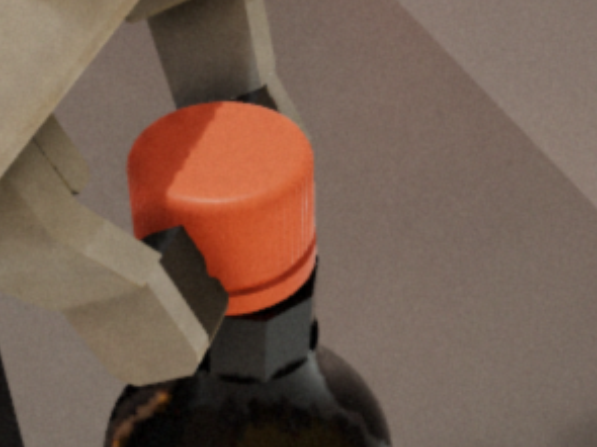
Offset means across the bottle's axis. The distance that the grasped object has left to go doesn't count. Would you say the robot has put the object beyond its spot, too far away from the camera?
Yes

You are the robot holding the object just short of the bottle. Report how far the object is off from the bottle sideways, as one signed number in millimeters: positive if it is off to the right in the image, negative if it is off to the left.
-3.5 mm

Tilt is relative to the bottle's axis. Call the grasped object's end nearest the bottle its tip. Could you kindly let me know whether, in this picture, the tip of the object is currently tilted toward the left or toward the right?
The tip is tilted toward the right.

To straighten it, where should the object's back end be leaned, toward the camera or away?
It should be leaned toward the camera.

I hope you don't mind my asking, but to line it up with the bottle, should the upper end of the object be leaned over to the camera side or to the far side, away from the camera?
Camera side

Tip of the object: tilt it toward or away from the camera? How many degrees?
Away, 3.1°
